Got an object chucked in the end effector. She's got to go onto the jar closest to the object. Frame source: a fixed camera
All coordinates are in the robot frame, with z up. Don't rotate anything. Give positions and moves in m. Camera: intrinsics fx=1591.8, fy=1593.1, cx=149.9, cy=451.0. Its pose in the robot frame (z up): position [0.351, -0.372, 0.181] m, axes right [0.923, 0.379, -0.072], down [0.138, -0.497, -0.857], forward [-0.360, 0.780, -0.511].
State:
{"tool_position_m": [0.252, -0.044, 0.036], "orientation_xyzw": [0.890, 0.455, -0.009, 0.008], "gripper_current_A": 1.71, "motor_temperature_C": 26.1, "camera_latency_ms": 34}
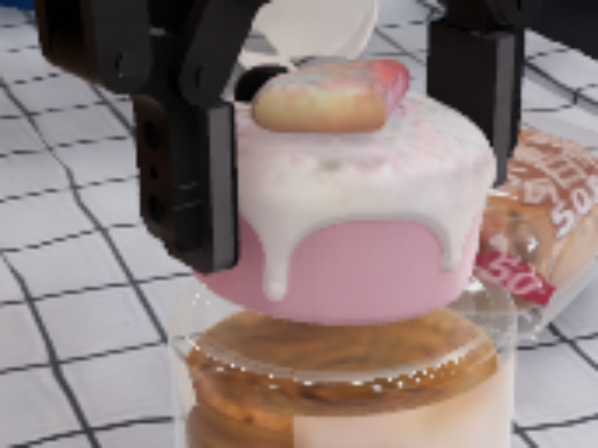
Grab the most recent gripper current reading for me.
1.71 A

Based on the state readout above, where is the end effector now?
[0.252, -0.044, 0.036]

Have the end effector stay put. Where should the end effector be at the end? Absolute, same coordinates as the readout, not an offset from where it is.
[0.252, -0.044, 0.036]
